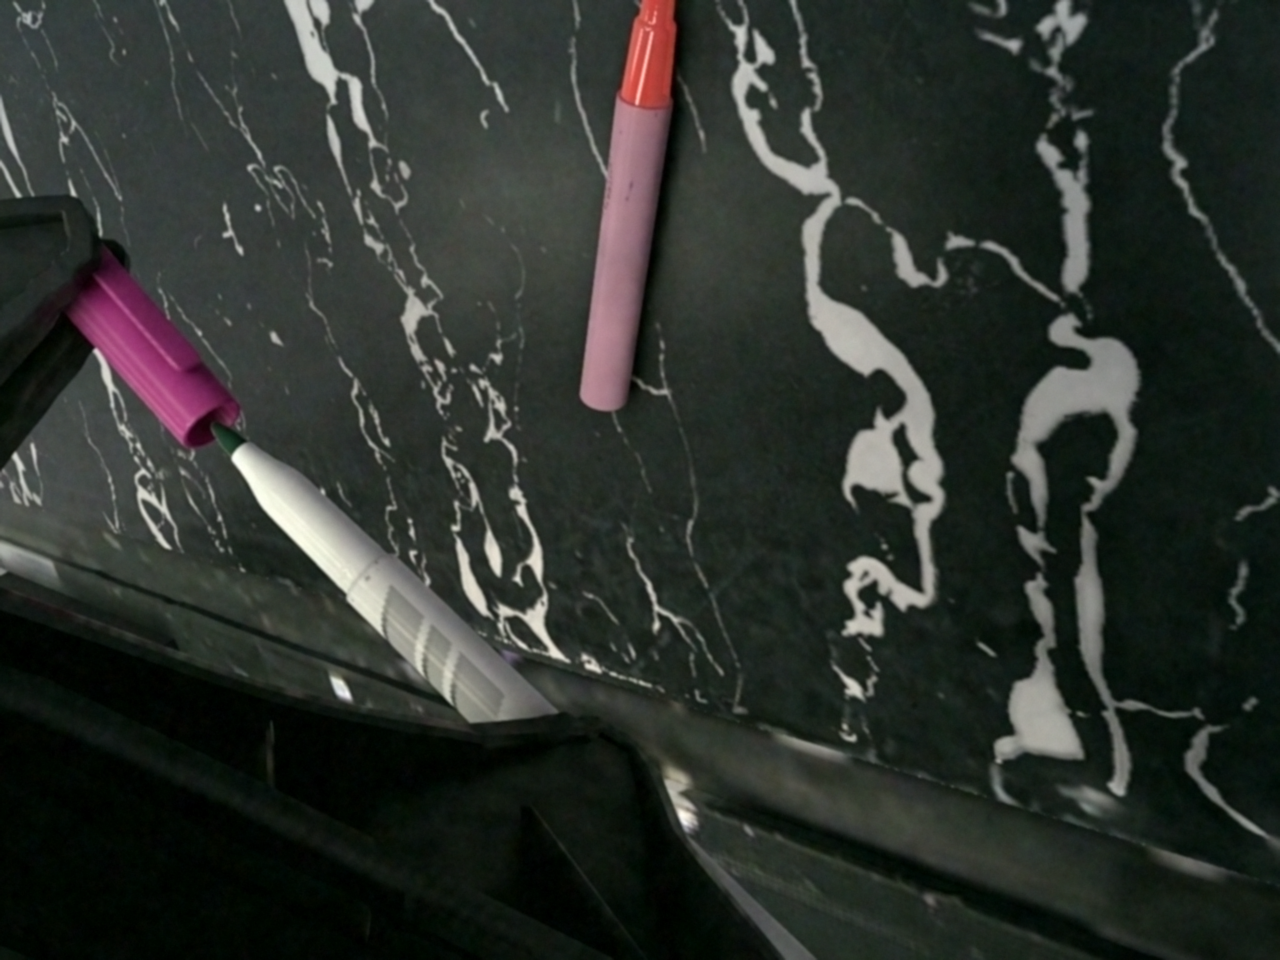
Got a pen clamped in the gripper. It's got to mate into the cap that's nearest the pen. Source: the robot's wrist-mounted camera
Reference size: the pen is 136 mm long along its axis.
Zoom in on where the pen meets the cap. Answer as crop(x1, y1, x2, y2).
crop(150, 380, 370, 600)
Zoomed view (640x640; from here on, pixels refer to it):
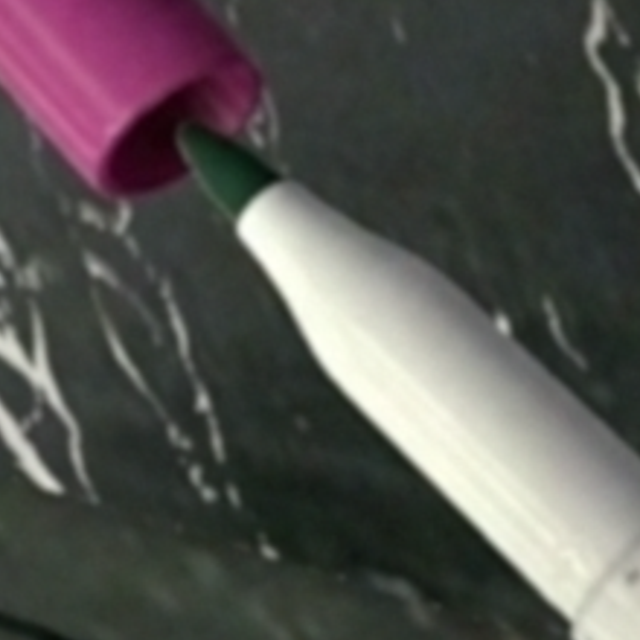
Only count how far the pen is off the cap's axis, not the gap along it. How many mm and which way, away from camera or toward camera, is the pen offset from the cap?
1 mm toward the camera.
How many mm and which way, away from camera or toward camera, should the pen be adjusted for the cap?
1 mm away from the camera.
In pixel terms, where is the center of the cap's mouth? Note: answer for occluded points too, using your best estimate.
(181, 132)
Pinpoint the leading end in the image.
(183, 125)
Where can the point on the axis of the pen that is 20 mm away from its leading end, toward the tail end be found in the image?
(433, 369)
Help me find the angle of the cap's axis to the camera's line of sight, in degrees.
65
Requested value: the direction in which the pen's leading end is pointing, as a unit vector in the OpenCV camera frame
[-0.73, -0.66, 0.17]
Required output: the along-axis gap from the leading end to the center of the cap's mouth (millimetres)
0
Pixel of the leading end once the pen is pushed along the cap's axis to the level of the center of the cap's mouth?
(180, 122)
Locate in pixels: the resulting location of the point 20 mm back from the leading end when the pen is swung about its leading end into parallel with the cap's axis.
(413, 386)
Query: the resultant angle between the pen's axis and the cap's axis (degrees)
4
